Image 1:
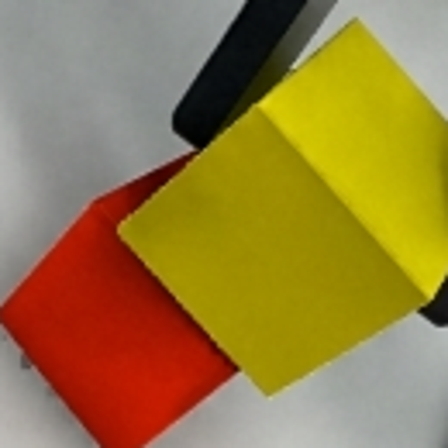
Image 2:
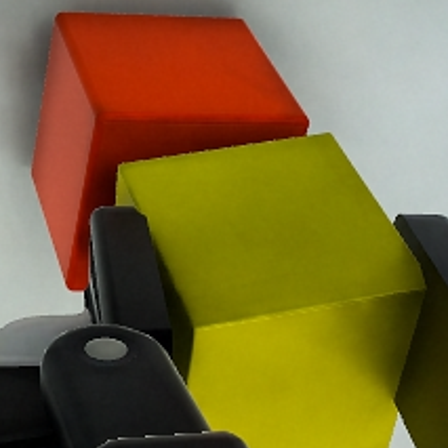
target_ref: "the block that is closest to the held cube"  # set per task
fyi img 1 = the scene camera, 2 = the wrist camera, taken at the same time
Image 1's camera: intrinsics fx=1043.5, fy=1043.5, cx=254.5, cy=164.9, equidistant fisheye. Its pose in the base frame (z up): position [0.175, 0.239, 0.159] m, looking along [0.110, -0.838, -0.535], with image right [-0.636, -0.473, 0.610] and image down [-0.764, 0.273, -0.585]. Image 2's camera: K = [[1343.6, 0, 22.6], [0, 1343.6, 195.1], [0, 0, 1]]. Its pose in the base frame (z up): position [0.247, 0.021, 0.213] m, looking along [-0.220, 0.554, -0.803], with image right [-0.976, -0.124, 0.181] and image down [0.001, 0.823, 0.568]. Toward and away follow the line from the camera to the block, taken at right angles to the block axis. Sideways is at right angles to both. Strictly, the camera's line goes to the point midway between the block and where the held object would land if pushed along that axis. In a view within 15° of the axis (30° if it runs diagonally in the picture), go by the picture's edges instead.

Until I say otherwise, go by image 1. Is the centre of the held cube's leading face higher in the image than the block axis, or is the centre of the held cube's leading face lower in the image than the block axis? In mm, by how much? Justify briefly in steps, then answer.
Leading end at (243, 258), block at (221, 247)
Gap along the axis ≈ 3.0 mm
Pushed straight on, it lands at (230, 269)
Its miss has a component of 22.8 px down in the image
Scale that way ≈ 7.15 px/mm
Offset = 22.8 / 7.15 = 3.2 mm
Answer: Lower, 3.2 mm

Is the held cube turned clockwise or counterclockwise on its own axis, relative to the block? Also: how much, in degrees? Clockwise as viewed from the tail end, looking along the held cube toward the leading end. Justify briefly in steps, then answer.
Across its leading end, its midline runs from (172, 178) to (313, 335)
Matched to the block, that would run from (180, 173) to (306, 343)
So it's rolled about 8° counterclockwise
Answer: Counterclockwise, 8°

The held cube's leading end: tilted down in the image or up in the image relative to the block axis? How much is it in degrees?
Up, 3°

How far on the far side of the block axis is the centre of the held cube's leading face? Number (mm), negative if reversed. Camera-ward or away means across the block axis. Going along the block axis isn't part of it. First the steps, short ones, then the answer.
Image 1: leading end at (243, 258), block at (221, 247)
Image 2: leading end at (214, 232), block at (187, 210)
Let g be the gap along the axis, d the offset away from image 1's camera, and s the offset downward in image 1
s ≈ 3.2 mm
In image 1 it looks 1.2 mm out along the axis: 0.8 g + 0.6 d - 0.01 s = 1.2
In image 2 it looks 4.3 mm out along the axis: 0.64 g - 0.68 d + 0.35 s = 4.3
Solving: g = 3.0 mm, d = -1.9 mm
Answer: -1.9

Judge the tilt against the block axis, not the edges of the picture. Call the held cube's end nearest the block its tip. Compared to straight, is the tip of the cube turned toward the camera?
No

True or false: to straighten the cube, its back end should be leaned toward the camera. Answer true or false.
false
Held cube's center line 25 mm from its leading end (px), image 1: (365, 166)
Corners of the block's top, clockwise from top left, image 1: (93, 197), (207, 140), (332, 290), (237, 375)
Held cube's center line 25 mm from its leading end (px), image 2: (283, 366)
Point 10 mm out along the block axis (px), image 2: (208, 254)
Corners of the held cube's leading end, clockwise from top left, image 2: (116, 162), (331, 130), (299, 294), (105, 327)
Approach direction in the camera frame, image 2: [-0.18, -0.57, 0.80]
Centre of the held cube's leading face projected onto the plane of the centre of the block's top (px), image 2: (207, 220)

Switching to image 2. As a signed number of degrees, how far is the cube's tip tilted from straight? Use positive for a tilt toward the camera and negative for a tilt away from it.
+6°

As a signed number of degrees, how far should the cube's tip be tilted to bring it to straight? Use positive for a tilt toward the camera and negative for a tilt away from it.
-6°
